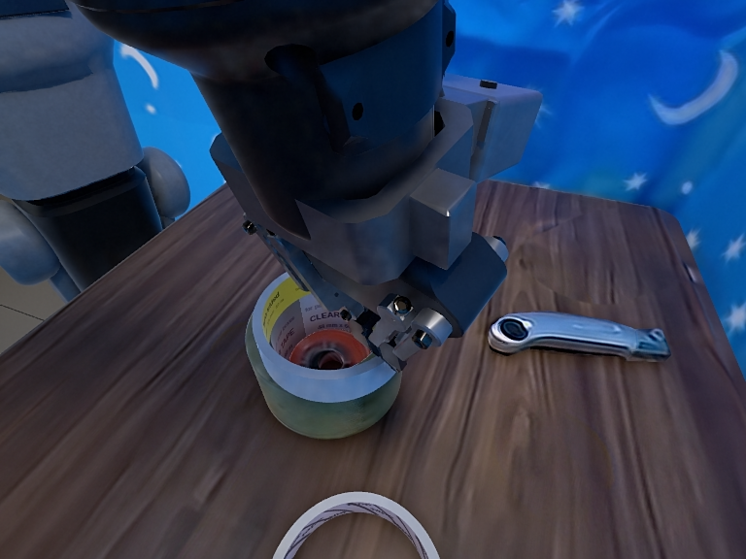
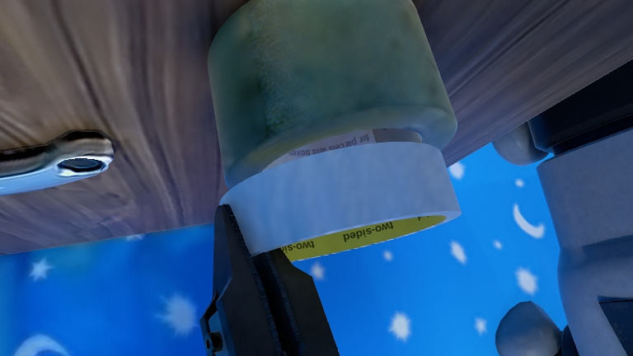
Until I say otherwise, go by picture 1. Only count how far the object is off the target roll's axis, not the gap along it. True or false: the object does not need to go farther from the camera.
False
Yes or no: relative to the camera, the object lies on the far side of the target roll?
No
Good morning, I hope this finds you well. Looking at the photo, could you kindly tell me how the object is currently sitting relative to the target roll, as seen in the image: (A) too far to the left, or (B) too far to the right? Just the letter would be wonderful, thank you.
B
